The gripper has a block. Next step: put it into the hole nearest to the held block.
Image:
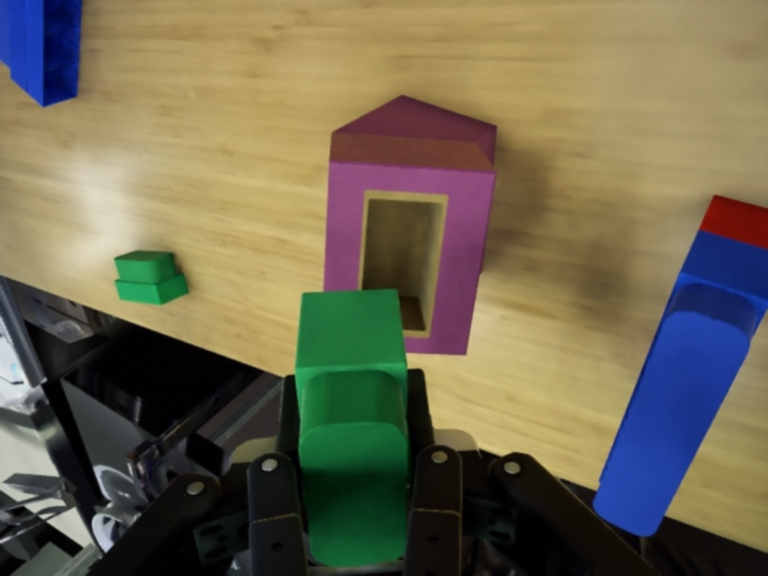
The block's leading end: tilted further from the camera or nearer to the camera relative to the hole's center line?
nearer
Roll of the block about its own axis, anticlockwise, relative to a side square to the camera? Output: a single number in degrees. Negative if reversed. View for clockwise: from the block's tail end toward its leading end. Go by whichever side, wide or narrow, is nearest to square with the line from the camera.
1
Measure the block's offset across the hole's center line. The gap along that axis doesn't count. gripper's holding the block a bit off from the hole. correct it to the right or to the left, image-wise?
to the right
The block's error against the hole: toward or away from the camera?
Away
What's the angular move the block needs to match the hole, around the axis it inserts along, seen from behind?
6 degrees clockwise
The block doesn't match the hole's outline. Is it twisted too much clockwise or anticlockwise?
anticlockwise
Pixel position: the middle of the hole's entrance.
(399, 268)
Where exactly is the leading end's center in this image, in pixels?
(353, 364)
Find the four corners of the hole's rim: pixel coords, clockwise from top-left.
(368, 198), (443, 203), (426, 331), (358, 328)
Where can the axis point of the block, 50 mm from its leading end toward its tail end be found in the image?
(355, 478)
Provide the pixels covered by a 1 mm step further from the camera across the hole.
2.0
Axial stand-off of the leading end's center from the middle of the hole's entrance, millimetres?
70.2 mm
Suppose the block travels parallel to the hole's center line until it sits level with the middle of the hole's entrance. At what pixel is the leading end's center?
(351, 277)
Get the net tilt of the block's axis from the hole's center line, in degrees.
6°
